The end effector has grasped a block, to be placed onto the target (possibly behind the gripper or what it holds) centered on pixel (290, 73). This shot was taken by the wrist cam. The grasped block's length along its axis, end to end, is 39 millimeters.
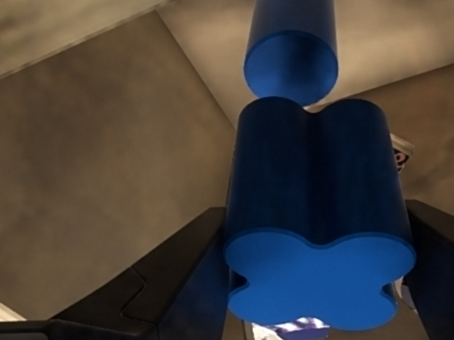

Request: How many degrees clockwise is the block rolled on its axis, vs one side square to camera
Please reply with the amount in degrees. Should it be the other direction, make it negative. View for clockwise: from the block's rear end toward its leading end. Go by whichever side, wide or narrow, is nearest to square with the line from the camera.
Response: 5
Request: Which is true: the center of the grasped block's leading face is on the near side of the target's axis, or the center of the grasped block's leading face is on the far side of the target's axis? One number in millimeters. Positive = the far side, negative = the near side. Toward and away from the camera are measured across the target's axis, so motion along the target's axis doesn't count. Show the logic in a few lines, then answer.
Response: Leading end at x=308, y=151, target at x=290, y=73
Gap along the axis ≈ 31.1 mm
Pushed straight on, it lands at x=309, y=80
Its miss has a component of 6.8 px to the far side
Scale that way ≈ 2.68 px/mm
Offset = 6.8 / 2.68 = 2.5 mm
=> 2.5
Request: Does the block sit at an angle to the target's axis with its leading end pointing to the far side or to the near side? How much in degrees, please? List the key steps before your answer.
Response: If it were straight, the block would be seen about 44° from end-on
It's seen about 44° from end-on
Its rear end leans 44 - 44 = 0°
=> 0°
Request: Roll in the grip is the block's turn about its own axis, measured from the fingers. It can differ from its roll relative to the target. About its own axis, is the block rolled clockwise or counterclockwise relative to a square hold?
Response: clockwise
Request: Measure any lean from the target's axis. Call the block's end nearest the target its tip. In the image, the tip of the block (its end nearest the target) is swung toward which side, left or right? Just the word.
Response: left
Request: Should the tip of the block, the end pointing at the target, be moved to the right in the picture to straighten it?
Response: Yes
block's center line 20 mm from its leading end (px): x=311, y=211
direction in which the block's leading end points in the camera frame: [0.07, -0.68, 0.73]
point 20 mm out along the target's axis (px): x=288, y=116
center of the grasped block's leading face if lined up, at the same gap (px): x=286, y=143
